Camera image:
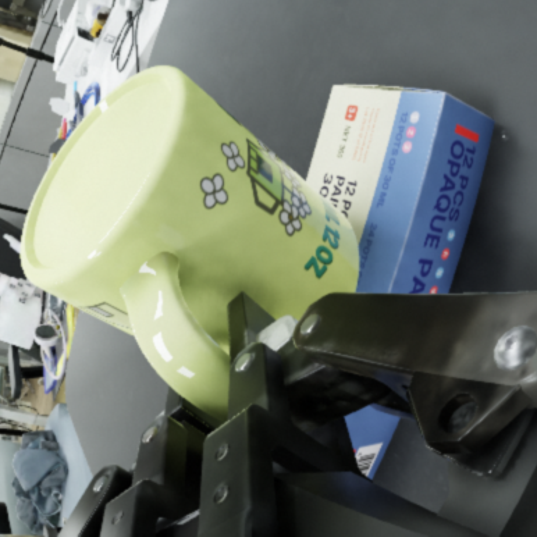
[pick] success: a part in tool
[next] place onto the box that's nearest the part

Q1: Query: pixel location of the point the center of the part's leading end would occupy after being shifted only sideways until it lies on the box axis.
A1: (274, 301)
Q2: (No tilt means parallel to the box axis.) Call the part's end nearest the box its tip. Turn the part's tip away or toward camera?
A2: toward
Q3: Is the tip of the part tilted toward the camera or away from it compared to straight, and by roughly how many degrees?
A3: Away from the camera, 11°
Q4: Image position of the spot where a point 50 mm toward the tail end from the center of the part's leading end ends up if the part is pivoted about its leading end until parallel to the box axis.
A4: (164, 271)
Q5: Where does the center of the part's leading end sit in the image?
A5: (271, 286)
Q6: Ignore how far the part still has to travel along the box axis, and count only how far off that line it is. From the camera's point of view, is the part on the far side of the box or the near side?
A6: The far side
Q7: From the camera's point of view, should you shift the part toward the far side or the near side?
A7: The near side
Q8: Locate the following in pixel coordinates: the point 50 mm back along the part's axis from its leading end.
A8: (188, 233)
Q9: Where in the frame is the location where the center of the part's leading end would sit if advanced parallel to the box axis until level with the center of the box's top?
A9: (315, 290)
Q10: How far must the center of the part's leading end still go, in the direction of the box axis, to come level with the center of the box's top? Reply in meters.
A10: 0.0248 m
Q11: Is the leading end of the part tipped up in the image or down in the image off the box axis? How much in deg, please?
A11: Down, 18°
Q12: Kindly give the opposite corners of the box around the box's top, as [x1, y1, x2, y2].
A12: [220, 82, 446, 528]
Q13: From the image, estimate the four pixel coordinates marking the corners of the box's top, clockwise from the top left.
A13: (332, 82), (446, 88), (292, 528), (220, 444)
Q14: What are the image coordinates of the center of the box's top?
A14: (318, 305)
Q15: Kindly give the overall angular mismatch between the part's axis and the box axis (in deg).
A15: 21°
